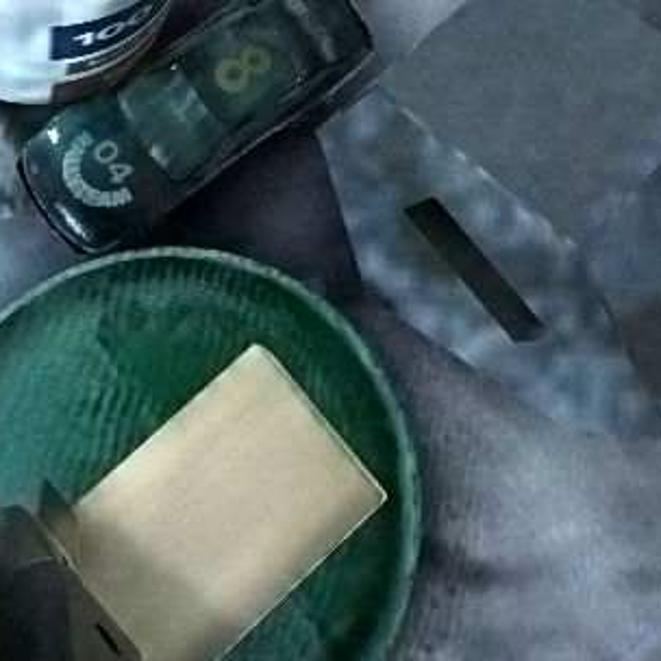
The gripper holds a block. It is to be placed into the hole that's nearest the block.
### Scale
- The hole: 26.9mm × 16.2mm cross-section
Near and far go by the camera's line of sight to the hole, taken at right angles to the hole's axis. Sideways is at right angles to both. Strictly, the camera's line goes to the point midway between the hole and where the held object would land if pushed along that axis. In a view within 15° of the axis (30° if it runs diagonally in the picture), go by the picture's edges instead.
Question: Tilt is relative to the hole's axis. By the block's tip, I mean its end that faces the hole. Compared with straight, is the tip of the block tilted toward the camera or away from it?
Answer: The tip is tilted 11° toward the camera.
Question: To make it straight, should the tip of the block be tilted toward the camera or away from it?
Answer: The tip should be tilted 11° away from the camera.
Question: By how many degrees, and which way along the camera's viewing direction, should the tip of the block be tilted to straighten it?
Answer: 11° away from the camera
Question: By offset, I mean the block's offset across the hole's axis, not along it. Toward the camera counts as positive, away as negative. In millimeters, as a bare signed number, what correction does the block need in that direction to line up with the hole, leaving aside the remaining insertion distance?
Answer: -10.5
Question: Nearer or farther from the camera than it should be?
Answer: nearer
